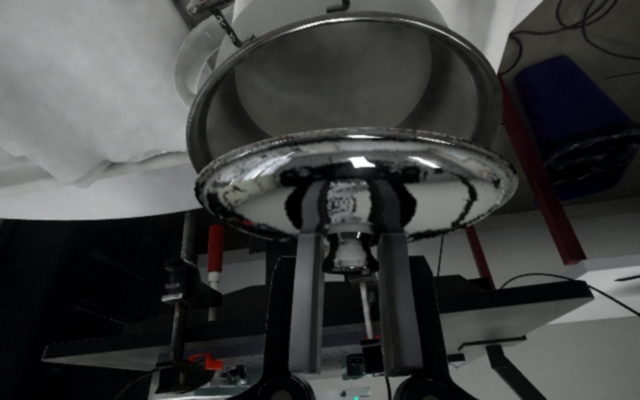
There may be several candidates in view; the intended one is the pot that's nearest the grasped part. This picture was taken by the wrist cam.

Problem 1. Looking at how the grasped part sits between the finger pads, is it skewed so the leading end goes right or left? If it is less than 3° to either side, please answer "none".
none
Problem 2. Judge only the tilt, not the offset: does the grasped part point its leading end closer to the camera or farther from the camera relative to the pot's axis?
Closer
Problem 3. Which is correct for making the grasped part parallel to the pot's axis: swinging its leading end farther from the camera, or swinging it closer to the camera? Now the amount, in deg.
Farther, 12°
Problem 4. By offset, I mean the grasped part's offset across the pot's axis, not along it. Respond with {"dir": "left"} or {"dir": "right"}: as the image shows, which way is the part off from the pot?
{"dir": "right"}
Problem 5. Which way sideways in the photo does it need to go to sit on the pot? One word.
left
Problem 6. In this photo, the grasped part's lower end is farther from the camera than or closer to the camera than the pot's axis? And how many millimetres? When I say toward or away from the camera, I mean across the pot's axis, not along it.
Closer, 0.1 mm
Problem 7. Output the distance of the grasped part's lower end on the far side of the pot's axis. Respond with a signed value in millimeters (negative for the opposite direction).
-0.1
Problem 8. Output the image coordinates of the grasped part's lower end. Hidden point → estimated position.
(351, 197)
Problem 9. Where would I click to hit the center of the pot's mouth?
(343, 161)
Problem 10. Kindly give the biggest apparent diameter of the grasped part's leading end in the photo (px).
308 px
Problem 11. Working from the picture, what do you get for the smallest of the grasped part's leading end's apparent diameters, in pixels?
108 px
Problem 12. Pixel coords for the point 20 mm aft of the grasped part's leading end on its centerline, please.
(352, 260)
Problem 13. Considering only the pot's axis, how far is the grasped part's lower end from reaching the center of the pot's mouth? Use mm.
14.3 mm
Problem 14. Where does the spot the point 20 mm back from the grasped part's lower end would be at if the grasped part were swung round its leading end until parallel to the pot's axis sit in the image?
(359, 256)
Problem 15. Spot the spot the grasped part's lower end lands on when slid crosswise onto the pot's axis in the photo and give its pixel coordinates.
(348, 197)
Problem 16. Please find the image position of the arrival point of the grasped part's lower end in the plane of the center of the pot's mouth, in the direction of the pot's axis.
(346, 161)
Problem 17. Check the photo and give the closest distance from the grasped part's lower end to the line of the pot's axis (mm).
1.0 mm
